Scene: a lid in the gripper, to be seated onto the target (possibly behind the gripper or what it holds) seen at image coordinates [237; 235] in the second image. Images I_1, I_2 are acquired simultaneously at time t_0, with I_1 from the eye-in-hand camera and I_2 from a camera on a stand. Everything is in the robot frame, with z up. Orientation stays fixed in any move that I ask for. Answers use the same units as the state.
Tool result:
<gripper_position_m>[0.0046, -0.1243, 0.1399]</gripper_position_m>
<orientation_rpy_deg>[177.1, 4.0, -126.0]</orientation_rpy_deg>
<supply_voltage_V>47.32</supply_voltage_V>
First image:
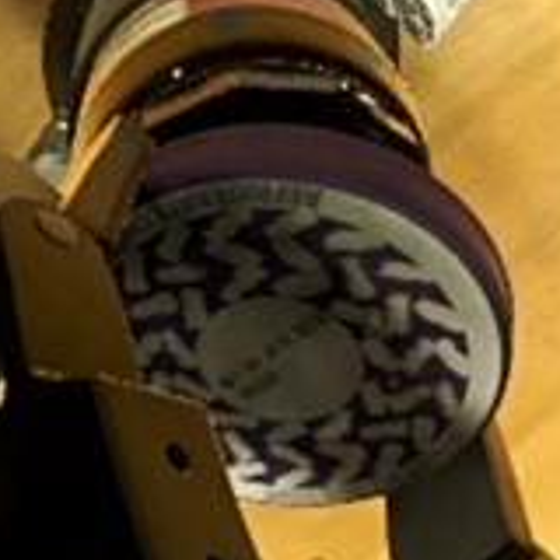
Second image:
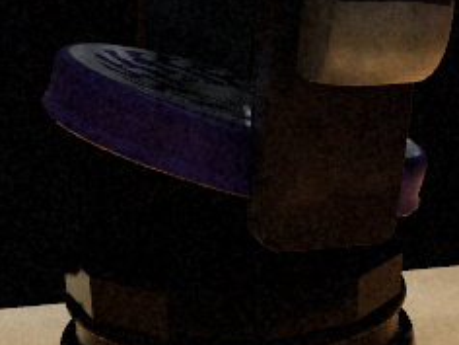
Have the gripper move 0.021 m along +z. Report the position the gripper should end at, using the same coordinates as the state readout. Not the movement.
[0.0046, -0.1243, 0.1609]
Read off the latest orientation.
[177.1, 4.0, -126.0]
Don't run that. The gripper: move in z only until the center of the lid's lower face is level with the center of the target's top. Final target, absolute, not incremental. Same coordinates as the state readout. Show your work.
Now at [0.0046, -0.1243, 0.1399]
Move by [0.0000, 0.0000, -0.0148]
x: 0.0046 + 0.0000 = 0.0046
y: -0.1243 + 0.0000 = -0.1243
z: 0.1399 - 0.0148 = 0.1251
Final answer: [0.0046, -0.1243, 0.1251]
